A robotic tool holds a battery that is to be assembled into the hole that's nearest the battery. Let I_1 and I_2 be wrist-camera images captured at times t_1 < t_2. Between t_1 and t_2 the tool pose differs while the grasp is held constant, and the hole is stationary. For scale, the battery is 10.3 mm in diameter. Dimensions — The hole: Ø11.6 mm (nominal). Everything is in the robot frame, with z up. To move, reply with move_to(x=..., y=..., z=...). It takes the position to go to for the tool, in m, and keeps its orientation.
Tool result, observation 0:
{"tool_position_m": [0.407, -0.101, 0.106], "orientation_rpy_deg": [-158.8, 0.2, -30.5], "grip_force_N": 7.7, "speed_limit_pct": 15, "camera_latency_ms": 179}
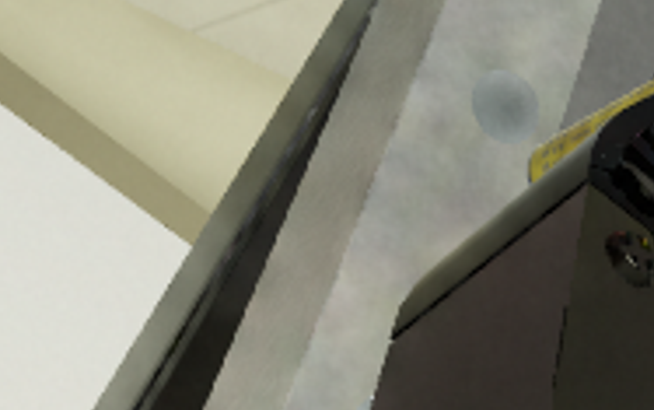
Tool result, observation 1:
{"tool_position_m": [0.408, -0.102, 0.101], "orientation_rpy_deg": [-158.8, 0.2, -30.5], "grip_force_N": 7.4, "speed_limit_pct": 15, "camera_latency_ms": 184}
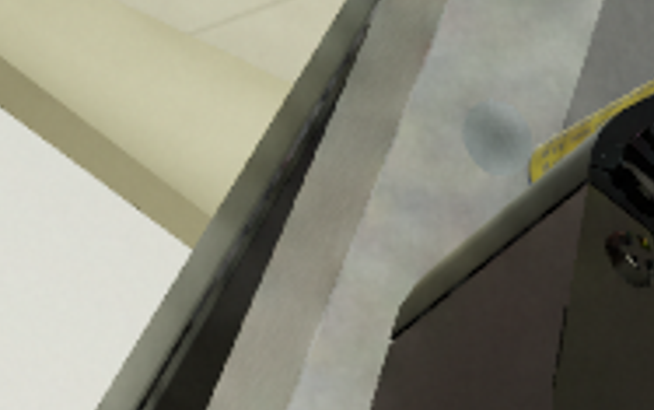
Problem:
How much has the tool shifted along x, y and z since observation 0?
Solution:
[0.001, -0.001, -0.005]
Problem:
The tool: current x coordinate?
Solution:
0.408 m
